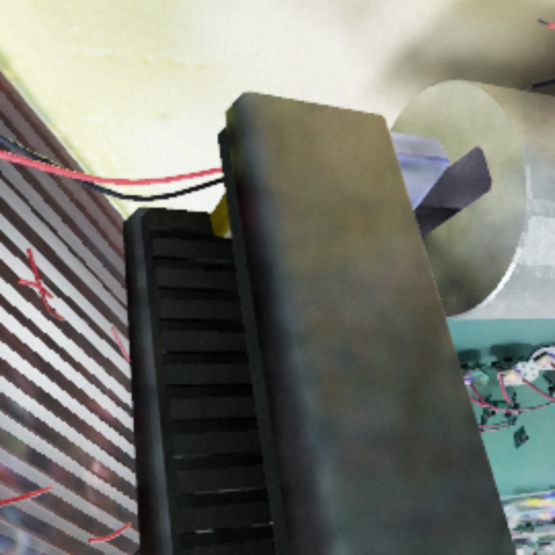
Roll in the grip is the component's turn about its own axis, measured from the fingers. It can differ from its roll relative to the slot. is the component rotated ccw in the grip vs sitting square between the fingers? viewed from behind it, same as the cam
yes
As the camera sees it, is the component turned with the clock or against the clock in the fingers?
against
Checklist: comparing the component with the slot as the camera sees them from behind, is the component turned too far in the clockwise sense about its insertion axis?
No
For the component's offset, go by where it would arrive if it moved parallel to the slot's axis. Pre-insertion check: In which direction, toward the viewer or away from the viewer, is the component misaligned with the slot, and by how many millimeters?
Toward the viewer, 2.7 mm
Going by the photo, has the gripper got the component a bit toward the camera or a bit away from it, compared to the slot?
A bit toward the camera, 2.7 mm.
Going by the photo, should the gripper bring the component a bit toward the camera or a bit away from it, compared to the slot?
A bit away from the camera, 2.7 mm.
